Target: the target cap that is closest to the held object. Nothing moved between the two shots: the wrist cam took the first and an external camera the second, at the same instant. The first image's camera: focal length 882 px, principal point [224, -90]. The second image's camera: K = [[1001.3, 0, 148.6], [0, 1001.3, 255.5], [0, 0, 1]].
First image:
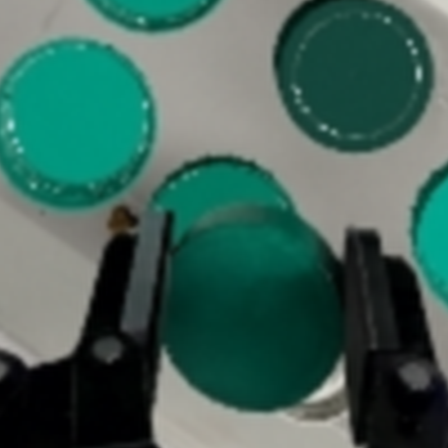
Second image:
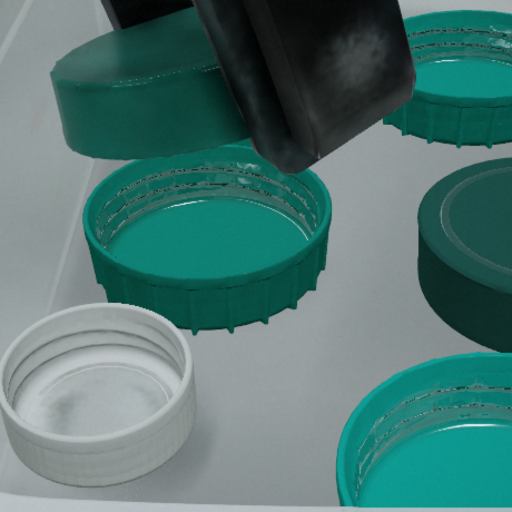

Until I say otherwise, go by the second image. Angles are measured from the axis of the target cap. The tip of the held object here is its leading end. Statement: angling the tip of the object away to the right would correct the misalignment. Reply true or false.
false

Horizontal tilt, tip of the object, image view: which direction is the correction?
Left

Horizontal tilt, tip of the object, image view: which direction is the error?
Right

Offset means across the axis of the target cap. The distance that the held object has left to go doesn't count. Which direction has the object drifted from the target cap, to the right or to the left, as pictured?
It has drifted to the right.

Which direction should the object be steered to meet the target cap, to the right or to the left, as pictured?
It should be steered to the left.

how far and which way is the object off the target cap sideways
0.8 mm right

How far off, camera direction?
7.7 mm too close to the camera.

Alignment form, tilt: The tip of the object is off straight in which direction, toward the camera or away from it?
The tip is off straight by 11° toward the camera.

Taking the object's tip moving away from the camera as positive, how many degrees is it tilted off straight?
-11°
